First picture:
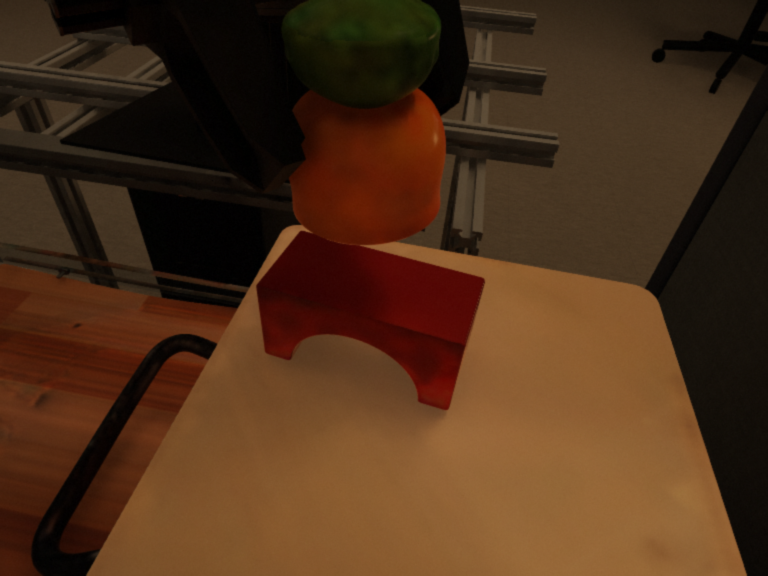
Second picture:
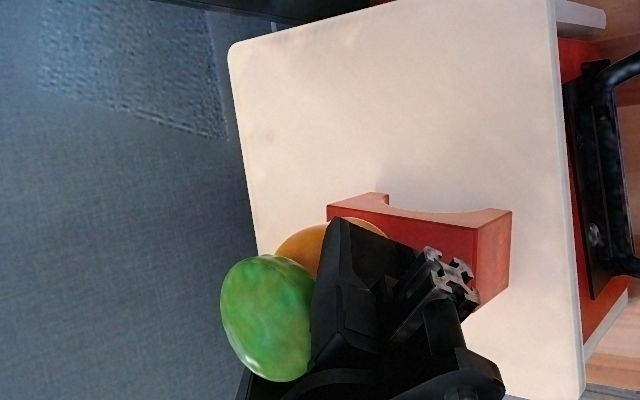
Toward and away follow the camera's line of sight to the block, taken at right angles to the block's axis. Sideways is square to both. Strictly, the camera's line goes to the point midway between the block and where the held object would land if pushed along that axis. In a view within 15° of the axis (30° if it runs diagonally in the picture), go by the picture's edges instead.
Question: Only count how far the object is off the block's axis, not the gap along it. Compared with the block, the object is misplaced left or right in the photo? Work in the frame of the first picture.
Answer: Left
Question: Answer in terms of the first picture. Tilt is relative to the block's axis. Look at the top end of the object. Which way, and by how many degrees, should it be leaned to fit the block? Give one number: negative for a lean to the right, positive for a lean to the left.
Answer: -4°
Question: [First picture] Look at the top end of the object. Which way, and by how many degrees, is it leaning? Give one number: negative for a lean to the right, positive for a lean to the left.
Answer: +4°
